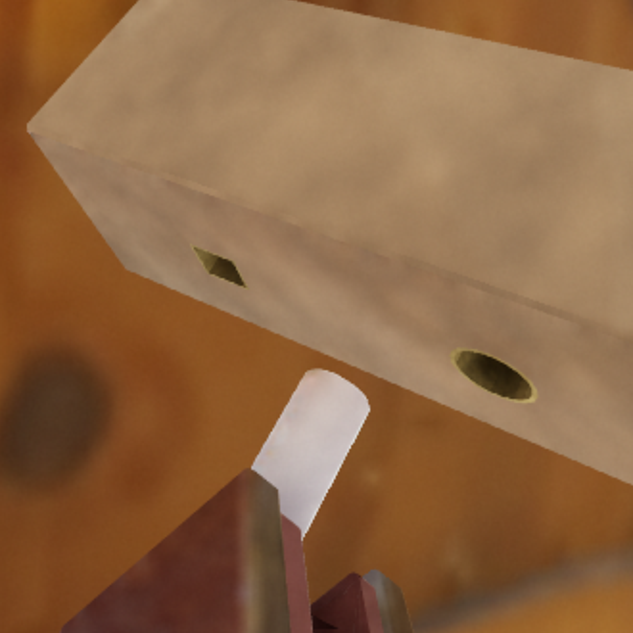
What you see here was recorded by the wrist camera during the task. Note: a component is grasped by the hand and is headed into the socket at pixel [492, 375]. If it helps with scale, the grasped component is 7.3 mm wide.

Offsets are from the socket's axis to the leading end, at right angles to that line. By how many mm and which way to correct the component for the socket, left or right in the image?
12.8 mm right
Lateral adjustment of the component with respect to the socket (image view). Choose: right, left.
Right
